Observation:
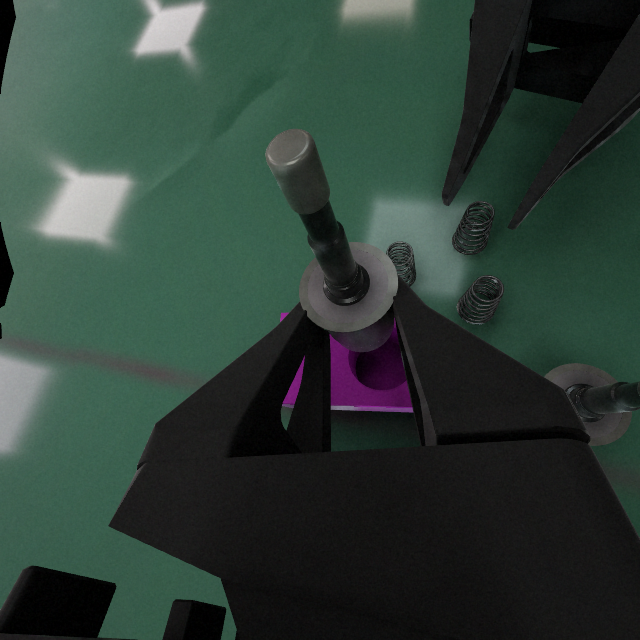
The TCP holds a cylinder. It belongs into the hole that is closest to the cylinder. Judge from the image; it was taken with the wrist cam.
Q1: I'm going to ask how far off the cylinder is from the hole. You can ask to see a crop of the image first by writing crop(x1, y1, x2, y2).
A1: crop(220, 150, 530, 460)
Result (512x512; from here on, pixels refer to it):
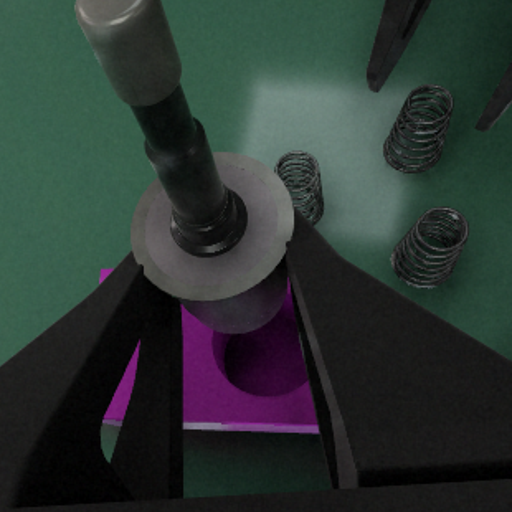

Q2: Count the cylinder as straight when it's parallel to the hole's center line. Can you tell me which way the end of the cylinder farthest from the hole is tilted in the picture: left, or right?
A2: Left
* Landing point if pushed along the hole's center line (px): [244, 311]
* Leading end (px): [235, 284]
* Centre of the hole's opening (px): [266, 341]

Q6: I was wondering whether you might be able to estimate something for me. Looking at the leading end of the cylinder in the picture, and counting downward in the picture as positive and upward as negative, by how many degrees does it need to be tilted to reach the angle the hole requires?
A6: -3°

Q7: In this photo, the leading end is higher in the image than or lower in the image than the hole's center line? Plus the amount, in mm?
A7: Higher, 9 mm

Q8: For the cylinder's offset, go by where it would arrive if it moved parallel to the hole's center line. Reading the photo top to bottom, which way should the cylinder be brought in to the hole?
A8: Toward the bottom
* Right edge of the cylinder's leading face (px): [287, 280]
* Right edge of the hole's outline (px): [322, 338]
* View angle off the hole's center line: 12°

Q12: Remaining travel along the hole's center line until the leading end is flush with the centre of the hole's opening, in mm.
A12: Unclear when looking along the axis: roughly 18 to 35 mm. A look from the side would help.
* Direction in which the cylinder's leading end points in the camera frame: [0.26, 0.36, 0.89]
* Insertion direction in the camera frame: [0.22, 0.31, 0.92]
